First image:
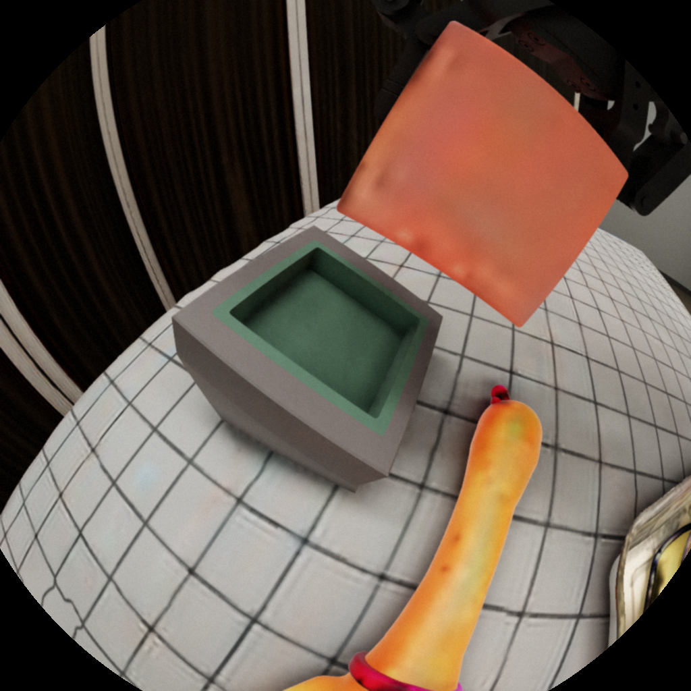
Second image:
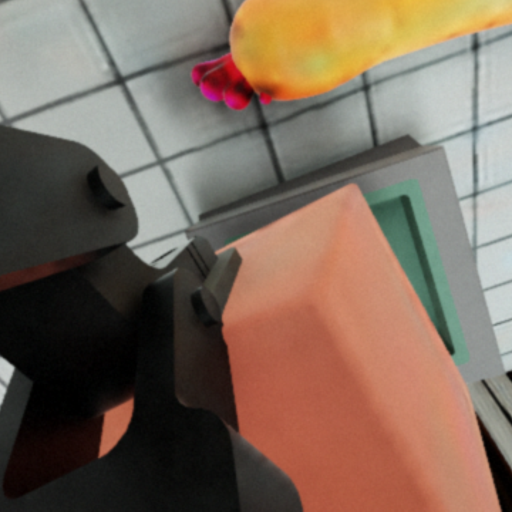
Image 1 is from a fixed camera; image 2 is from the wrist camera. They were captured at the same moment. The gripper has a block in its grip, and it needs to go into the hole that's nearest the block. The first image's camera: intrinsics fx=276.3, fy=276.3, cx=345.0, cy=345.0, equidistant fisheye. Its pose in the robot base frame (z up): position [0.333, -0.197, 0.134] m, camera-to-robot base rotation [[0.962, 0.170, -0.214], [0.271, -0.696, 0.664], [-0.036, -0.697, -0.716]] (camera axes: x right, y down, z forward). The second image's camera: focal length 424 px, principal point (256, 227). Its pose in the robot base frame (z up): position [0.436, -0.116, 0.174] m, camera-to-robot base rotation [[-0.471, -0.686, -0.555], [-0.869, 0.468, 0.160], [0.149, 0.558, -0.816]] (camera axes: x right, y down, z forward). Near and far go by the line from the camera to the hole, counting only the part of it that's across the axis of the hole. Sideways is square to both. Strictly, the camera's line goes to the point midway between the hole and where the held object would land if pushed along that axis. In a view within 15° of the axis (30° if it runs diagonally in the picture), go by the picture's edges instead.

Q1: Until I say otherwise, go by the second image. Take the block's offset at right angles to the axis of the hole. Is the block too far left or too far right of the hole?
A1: left

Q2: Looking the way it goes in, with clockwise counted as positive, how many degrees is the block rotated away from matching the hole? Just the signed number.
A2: -11

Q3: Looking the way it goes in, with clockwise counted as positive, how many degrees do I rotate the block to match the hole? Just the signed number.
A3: +11

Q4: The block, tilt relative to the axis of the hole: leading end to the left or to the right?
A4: right

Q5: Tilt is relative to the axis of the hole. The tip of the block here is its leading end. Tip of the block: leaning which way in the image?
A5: Right

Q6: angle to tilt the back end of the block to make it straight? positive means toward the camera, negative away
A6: +4°

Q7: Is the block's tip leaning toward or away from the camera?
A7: It's leaning toward the camera.

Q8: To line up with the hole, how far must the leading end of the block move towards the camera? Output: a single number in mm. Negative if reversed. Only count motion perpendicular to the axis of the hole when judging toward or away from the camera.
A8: -11.1

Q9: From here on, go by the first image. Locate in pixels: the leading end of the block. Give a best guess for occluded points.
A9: (427, 245)

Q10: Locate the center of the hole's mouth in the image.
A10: (341, 315)

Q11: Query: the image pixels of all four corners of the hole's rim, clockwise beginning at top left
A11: (227, 312), (317, 246), (420, 319), (377, 421)

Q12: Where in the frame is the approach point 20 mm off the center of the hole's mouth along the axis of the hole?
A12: (361, 284)

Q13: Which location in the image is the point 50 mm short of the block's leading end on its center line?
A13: (494, 145)

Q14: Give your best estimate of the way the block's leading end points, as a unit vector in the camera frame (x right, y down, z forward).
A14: [-0.45, 0.70, 0.56]

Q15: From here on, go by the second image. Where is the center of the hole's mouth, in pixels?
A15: (347, 301)

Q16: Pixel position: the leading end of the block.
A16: (306, 329)

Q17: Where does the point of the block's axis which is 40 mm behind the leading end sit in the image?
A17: (275, 423)

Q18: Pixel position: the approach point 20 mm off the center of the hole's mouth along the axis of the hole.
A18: (354, 320)

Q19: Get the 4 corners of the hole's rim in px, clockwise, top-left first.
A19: (238, 247), (408, 192), (455, 354), (292, 397)

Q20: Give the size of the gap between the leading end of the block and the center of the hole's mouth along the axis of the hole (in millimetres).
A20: 44.3 mm

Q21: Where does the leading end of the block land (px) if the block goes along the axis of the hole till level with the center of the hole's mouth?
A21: (302, 284)

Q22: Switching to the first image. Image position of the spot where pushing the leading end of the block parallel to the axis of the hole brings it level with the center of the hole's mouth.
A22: (375, 314)
